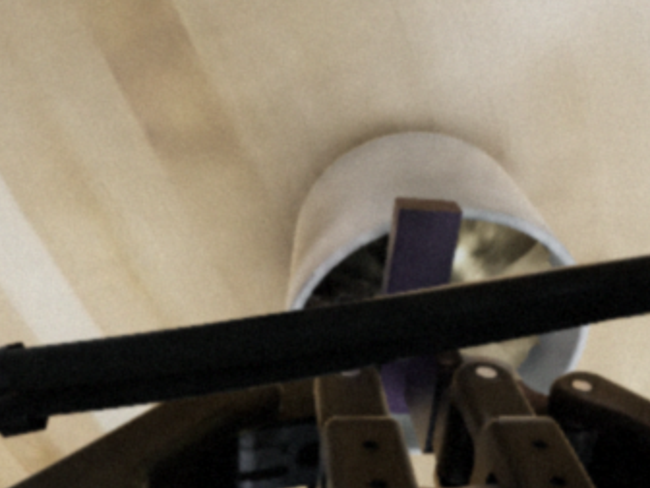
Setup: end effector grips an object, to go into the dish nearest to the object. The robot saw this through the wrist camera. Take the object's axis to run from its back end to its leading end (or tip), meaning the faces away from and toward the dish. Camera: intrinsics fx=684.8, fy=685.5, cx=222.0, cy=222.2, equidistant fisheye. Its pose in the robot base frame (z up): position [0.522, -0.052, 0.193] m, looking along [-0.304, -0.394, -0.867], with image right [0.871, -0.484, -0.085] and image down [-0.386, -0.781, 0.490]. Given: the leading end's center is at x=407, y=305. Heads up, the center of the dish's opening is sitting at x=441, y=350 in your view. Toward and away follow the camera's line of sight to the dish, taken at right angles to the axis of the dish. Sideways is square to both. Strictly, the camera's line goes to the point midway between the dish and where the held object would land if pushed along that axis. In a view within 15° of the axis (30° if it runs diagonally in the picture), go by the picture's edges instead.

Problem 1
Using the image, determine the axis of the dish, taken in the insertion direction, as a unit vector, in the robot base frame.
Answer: [0.00, 0.00, -1.00]
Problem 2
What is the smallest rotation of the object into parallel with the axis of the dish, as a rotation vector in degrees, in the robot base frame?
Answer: [7, -3, 0]
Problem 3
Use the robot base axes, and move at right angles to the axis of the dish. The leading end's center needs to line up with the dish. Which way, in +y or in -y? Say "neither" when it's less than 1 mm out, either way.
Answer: -y
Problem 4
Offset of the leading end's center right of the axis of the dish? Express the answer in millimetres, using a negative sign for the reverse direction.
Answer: -5.4
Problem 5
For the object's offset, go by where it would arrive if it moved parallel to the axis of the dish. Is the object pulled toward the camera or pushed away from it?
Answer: pulled
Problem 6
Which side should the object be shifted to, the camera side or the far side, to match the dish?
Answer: The far side, 21.3 mm.
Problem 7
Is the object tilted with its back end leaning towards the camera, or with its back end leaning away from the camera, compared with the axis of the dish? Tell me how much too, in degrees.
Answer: towards, 8 deg
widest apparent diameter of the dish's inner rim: 293 px
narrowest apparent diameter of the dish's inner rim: 221 px
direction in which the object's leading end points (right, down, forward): [0.09, -0.37, 0.93]
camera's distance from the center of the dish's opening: 18.2 cm
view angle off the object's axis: 30 deg
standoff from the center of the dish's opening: 5.3 mm
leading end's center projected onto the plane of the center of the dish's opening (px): x=404, y=292
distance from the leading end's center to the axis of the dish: 22.0 mm
